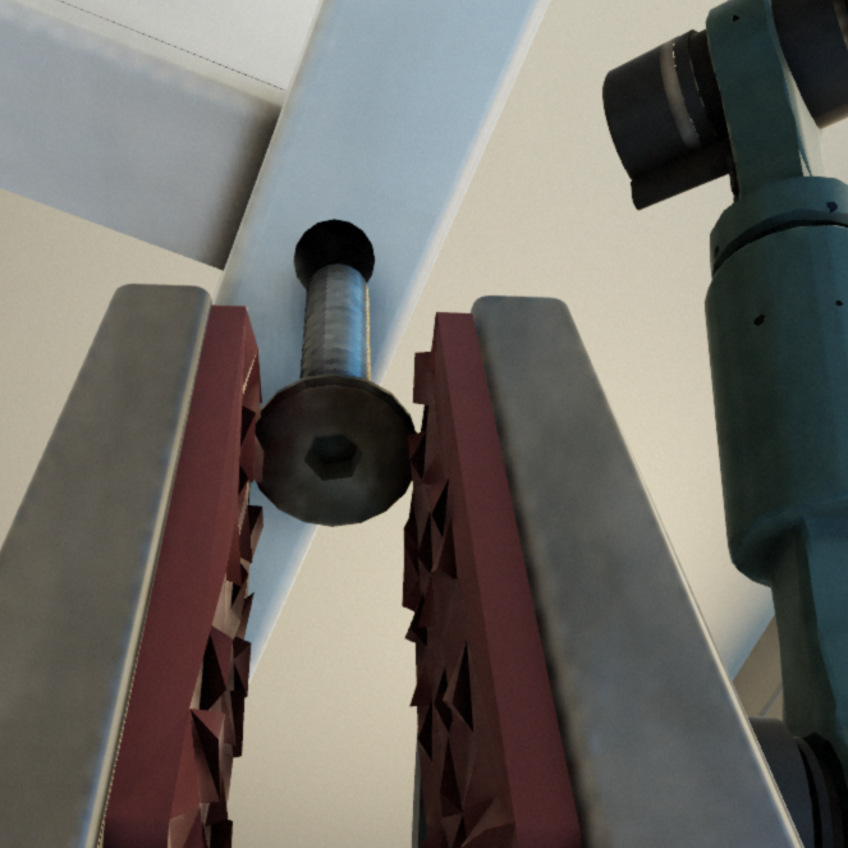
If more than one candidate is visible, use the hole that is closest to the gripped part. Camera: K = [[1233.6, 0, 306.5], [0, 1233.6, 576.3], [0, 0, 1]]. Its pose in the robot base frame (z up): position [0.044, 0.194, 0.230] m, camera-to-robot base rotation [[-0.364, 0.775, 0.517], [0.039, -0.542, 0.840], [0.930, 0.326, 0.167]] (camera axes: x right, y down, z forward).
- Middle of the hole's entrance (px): (334, 260)
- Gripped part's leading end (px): (337, 290)
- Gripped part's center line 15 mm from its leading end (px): (335, 377)
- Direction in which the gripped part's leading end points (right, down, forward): [0.03, -0.58, 0.82]
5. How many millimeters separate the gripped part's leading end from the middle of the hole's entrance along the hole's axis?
Hard to tell from nearly end-on: probably 0 to 6 mm. A side view would help.
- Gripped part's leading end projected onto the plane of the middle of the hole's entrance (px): (337, 279)
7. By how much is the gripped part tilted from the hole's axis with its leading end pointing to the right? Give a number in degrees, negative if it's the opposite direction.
1
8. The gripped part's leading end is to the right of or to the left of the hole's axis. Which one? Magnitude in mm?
0.3 mm right
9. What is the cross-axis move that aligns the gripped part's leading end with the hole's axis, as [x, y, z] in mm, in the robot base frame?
[-1.3, 0.1, -0.8]
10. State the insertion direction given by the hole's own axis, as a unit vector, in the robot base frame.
[0.07, 1.00, 0.00]
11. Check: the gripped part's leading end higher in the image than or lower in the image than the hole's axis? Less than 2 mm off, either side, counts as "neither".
neither
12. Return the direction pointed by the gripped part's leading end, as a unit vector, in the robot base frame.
[-0.04, 1.00, -0.02]
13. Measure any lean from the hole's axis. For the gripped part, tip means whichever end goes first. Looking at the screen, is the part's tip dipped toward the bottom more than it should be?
No
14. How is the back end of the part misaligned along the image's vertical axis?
Tilted down
